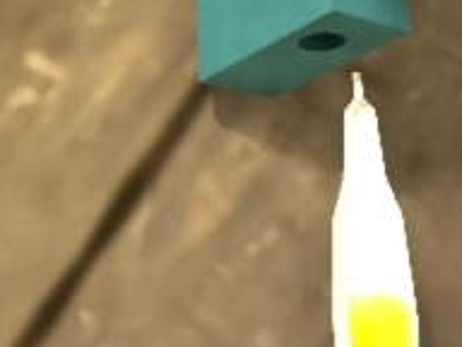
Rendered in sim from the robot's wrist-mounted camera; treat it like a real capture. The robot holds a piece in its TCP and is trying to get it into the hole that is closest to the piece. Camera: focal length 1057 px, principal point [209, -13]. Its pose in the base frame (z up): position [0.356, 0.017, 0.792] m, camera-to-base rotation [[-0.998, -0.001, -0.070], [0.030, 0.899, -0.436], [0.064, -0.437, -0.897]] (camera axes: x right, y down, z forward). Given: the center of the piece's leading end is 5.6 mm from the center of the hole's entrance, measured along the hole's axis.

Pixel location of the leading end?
[356, 73]
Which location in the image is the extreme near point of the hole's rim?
[320, 32]
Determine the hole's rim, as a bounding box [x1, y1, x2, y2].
[297, 32, 345, 51]
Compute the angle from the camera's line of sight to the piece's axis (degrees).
75°
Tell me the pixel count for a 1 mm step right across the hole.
5.0
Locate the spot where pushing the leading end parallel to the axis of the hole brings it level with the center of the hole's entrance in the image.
[354, 47]
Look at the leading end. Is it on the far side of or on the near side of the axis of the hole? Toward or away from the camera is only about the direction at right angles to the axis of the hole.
Far side
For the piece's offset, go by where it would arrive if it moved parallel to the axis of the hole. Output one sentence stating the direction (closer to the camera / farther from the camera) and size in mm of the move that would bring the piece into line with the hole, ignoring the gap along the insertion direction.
Move it 4.2 mm closer to the camera.
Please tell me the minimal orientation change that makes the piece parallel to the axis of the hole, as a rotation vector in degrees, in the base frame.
[6, 0, 0]
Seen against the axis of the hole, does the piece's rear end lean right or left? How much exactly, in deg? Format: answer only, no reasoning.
Left, 1°
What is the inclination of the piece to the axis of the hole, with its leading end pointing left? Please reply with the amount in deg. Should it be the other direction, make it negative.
-1
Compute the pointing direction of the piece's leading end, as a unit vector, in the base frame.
[0.00, -0.99, 0.11]
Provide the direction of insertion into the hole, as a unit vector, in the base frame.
[0.00, -1.00, 0.00]
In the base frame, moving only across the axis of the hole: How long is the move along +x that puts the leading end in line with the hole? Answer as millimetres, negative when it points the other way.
7.1
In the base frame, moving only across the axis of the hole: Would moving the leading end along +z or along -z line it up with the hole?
+z
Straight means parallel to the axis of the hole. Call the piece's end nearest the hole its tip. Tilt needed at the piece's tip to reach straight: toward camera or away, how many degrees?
Away, 6°
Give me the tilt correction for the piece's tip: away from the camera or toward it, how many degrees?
Away from the camera, 6°
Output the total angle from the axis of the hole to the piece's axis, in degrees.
6°
